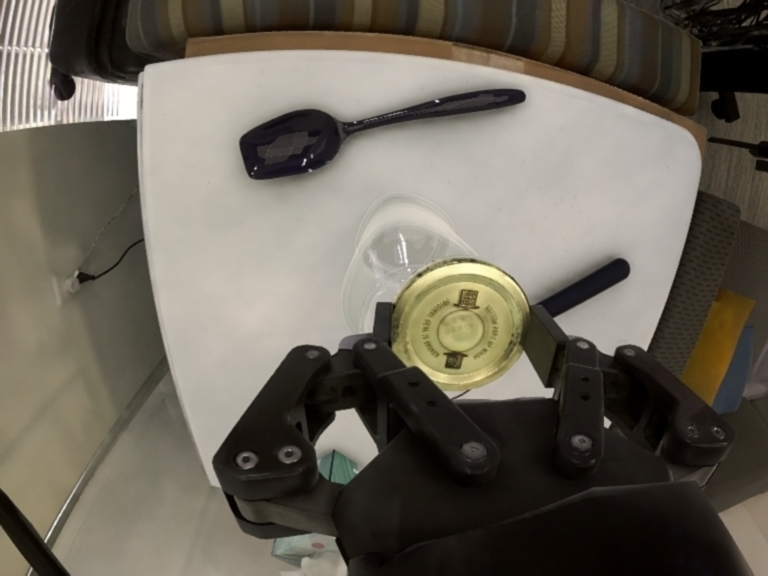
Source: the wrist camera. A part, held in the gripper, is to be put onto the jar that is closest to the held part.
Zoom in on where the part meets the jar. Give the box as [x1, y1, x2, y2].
[290, 180, 630, 520]
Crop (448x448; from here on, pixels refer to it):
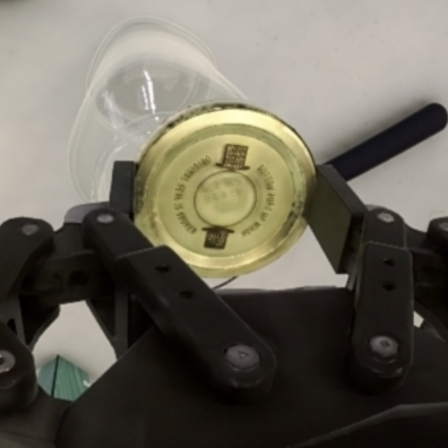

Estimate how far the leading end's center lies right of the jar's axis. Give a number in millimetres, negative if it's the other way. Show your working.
Leading end at [221, 187], jar at [171, 201]
Gap along the axis ≈ 6.6 mm
Pushed straight on, it lands at [218, 178]
Its miss has a component of 51.9 px right
Scale that way ≈ 2.71 px/mm
Offset = 51.9 / 2.71 = 19.2 mm
Answer: +19.2

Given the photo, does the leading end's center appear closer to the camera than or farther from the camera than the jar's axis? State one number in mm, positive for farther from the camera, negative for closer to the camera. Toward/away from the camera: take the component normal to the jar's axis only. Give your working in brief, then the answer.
Leading end at [221, 187], jar at [171, 201]
Gap along the axis ≈ 6.6 mm
Pushed straight on, it lands at [218, 178]
Its miss has a component of 10.8 px closer to the camera
Scale that way ≈ 2.33 px/mm
Offset = 10.8 / 2.33 = 4.6 mm
Answer: -4.6

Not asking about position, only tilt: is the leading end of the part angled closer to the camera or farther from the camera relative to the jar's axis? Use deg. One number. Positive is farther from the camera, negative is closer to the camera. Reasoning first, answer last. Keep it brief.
If it were straight, the part would be seen about 31° from end-on
It's seen about 28° from end-on
Its back end leans 31 - 28 = 3° closer to the camera, so its leading end points farther from the camera
Answer: +3
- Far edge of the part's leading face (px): [237, 260]
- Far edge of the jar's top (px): [188, 262]
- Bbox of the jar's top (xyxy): [91, 128, 248, 264]
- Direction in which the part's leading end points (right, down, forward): [0.03, -0.36, 0.93]
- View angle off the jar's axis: 31°
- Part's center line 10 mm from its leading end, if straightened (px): [227, 201]
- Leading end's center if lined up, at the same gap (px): [172, 211]
